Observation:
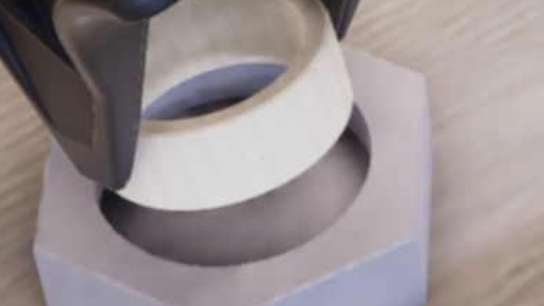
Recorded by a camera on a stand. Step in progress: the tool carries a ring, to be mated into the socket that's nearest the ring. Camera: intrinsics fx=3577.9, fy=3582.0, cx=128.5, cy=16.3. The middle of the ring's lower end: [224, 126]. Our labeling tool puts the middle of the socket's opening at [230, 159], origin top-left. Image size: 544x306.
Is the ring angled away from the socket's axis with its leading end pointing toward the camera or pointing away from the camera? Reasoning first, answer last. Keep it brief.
If it were straight, the ring would be seen about 44° from end-on
It's seen about 55° from end-on
Its top leans 55 - 44 = 11° away from the camera, so its leading end points toward the camera
Final answer: toward
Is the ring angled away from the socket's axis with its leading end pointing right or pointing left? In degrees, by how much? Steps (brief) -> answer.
Leading end at [224, 126]
10 mm back along its center line: [208, 76]
If it were straight, that would be at [216, 82]
The difference has a component of 7.2 px left
At about 6.36 px/mm, that's 7.2 / 6.36 = 1.1 mm
Its top leans asin(1.1 / 10) = 6° that way, so its leading end points right
Final answer: right, 6°
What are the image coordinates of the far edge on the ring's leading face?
[213, 52]
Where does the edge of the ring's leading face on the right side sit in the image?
[352, 89]
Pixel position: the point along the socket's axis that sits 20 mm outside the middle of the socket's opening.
[214, 72]
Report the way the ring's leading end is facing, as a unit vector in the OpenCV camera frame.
[0.28, 0.80, 0.54]
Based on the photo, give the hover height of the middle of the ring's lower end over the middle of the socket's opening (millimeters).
7.8 mm
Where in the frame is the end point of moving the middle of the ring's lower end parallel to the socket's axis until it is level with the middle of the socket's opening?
[230, 159]
